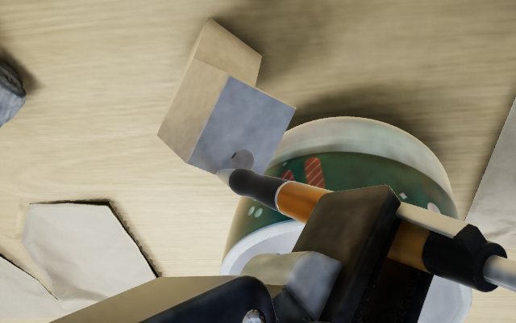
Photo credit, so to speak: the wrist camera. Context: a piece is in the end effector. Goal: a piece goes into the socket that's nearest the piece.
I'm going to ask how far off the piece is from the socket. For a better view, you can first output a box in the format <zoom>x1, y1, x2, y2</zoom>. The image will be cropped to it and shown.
<zoom>150, 120, 270, 240</zoom>
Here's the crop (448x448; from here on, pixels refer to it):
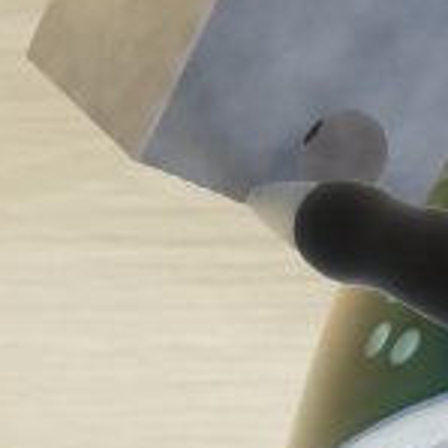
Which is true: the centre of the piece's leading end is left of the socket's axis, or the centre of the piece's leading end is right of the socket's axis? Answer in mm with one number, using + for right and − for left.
-10.7
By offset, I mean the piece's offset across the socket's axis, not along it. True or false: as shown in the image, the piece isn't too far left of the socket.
False
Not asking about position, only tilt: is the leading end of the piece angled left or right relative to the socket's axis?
left
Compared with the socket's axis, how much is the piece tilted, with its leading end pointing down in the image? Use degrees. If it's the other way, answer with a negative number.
9
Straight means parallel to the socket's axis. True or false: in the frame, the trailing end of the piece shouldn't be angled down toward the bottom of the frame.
False
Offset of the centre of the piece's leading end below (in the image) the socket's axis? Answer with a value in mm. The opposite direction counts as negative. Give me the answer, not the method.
2.8
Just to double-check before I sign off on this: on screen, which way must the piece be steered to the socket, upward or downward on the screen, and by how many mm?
Upward, 2.8 mm
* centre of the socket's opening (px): (343, 156)
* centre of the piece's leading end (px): (257, 199)
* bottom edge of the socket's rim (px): (344, 201)
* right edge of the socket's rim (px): (388, 149)
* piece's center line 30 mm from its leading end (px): (394, 247)
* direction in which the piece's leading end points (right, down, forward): [-0.49, -0.13, 0.86]
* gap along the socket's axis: 1.5 mm
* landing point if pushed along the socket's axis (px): (252, 194)
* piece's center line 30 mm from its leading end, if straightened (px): (371, 298)
